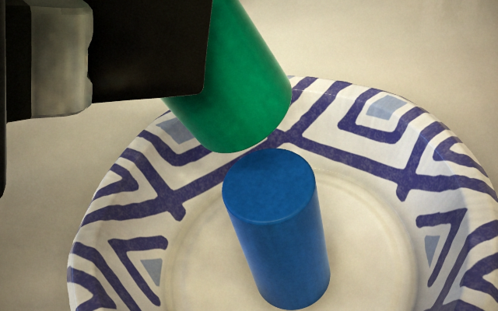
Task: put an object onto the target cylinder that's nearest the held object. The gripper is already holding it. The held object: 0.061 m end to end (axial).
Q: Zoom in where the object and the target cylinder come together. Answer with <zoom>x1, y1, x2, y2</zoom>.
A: <zoom>140, 10, 400, 270</zoom>
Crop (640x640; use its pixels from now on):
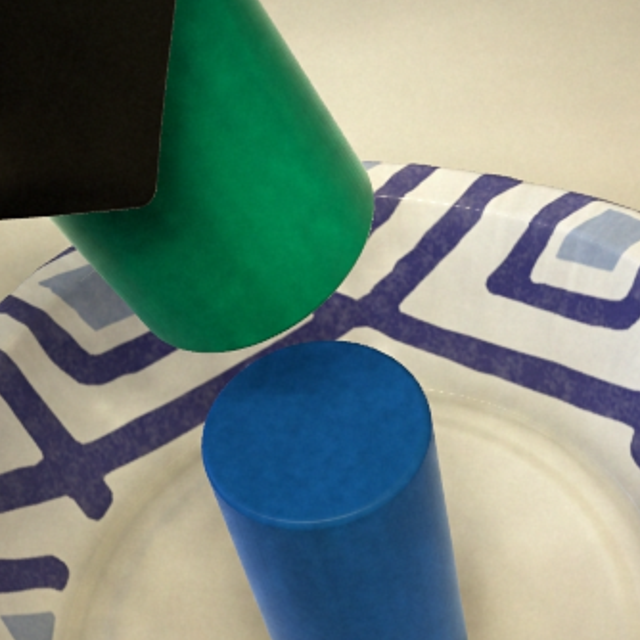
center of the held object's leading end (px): [255, 246]
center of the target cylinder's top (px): [313, 425]
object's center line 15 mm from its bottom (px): [184, 153]
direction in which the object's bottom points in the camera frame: [0.46, 0.55, 0.69]
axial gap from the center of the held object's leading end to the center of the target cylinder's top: 34.0 mm
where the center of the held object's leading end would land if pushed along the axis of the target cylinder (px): [306, 436]
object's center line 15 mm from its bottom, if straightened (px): [226, 139]
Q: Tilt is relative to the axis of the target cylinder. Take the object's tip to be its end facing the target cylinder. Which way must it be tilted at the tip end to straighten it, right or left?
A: left
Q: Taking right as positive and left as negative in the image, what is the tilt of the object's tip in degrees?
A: 17°
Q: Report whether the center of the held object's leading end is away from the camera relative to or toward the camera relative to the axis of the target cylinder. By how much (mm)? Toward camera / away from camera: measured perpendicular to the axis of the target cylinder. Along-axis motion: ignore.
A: toward, 1.4 mm
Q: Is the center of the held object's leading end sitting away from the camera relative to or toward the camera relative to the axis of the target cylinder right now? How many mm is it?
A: toward, 1.4 mm
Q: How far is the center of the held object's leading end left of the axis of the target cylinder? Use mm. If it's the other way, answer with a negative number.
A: 1.3
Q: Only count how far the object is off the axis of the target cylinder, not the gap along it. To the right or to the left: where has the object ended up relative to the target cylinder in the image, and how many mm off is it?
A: To the left, 1.3 mm
